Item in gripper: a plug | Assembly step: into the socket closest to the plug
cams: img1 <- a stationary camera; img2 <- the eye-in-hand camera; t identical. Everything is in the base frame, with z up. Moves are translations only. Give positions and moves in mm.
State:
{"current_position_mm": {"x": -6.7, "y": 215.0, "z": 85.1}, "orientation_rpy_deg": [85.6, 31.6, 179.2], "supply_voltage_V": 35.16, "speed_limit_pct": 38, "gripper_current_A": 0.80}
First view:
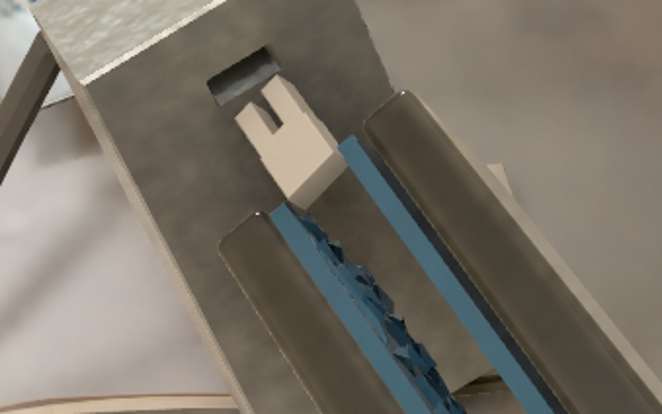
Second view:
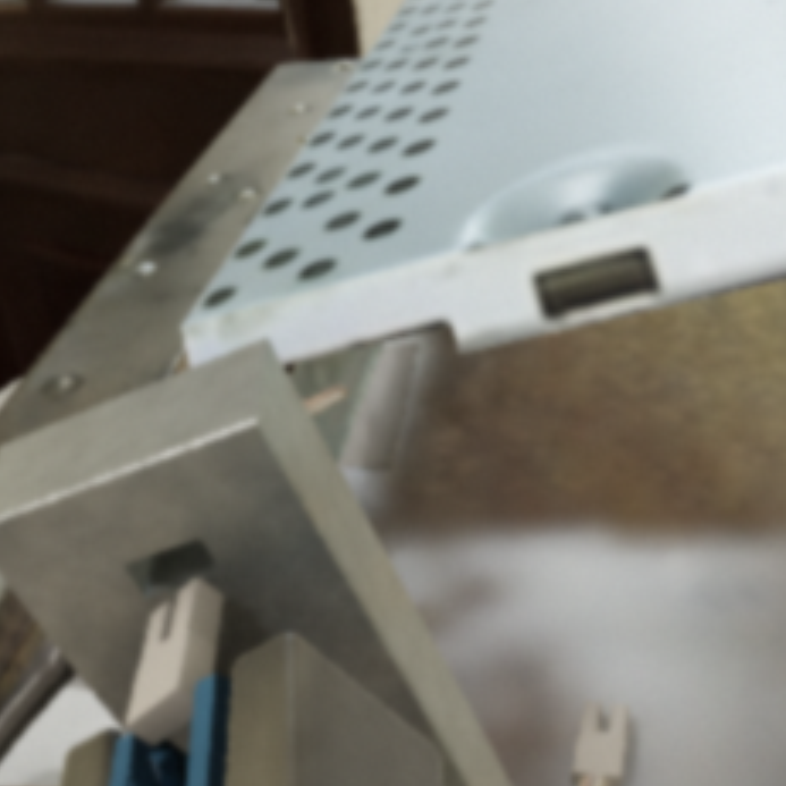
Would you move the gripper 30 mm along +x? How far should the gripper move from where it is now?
{"x": 30.0, "y": 0.0, "z": 0.0}

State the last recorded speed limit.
38%
